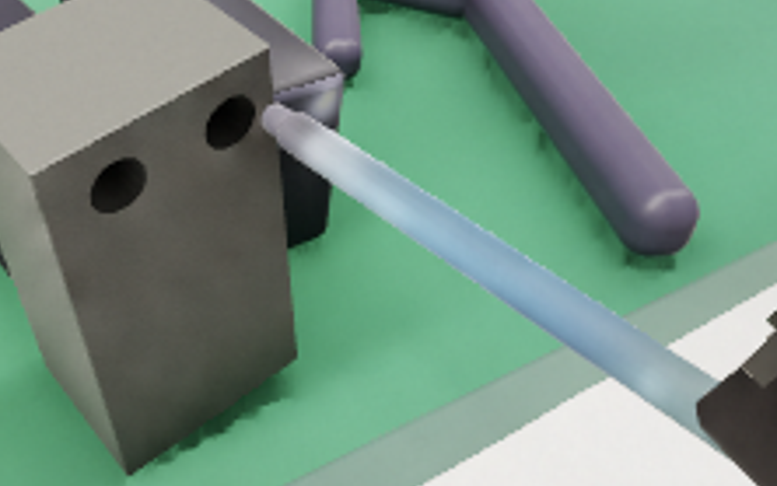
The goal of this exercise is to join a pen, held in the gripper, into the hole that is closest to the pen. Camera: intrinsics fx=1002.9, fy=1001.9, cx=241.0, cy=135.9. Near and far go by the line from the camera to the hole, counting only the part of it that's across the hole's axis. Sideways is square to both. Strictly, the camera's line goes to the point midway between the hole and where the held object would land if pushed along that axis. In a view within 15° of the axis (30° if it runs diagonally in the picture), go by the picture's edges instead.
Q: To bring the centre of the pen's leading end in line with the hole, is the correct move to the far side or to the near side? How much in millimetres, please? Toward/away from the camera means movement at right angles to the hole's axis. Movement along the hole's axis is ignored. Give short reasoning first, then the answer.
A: Leading end at x=272, y=116, hole at x=230, y=122
Gap along the axis ≈ 4.4 mm
Pushed straight in, it lands at x=258, y=105
Its miss has a component of 11.5 px to the far side
Scale that way ≈ 3.17 px/mm
Offset = 11.5 / 3.17 = 3.6 mm
=> 3.6 mm to the near side
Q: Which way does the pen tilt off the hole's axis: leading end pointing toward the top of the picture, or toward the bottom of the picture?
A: Down
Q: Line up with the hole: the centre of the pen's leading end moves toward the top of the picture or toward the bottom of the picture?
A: Down
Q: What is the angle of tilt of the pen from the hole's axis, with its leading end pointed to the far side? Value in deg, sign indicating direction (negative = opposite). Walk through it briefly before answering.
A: Leading end at x=272, y=116
50 mm back along its center line: x=457, y=240
If it were straight, that would be at x=456, y=261
The difference has a component of 10.8 px to the near side
At about 2.66 px/mm, that's 10.8 / 2.66 = 4.1 mm
Its rear end leans asin(4.1 / 50) = 5° that way, so its leading end points to the far side
=> +5
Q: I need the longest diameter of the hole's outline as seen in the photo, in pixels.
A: 63
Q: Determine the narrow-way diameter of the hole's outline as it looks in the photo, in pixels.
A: 40
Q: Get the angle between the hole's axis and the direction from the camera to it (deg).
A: 50
